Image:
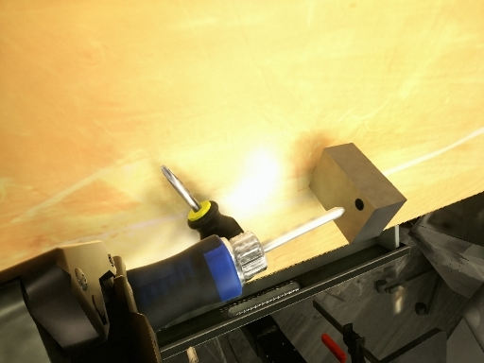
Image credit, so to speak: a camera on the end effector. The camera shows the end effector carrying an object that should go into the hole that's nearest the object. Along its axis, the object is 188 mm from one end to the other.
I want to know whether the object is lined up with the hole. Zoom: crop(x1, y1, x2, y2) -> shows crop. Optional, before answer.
crop(280, 170, 380, 270)
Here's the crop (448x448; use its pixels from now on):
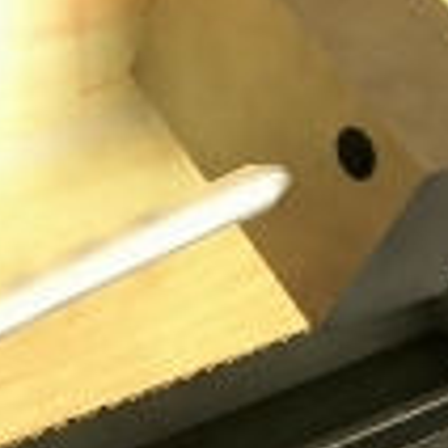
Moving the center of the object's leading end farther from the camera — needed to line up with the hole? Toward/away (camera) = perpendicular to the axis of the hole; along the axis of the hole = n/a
Yes
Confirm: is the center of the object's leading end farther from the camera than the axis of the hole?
No
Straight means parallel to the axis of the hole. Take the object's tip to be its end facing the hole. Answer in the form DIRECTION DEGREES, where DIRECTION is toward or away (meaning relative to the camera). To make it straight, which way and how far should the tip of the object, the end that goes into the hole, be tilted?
away 8
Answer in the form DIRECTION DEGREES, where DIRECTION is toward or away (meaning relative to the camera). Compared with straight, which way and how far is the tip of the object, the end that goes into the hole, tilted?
toward 8
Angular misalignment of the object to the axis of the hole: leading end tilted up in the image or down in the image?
Up
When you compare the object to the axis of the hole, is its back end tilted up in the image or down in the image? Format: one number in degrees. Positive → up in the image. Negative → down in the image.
-8
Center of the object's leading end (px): (282, 175)
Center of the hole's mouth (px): (355, 153)
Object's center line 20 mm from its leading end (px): (158, 232)
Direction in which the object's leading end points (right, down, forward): [0.90, -0.35, 0.24]
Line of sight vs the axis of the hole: 51 deg
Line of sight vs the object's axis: 62 deg
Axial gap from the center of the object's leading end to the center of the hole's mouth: 15.4 mm
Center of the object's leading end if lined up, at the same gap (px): (268, 178)
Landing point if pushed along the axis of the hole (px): (370, 150)
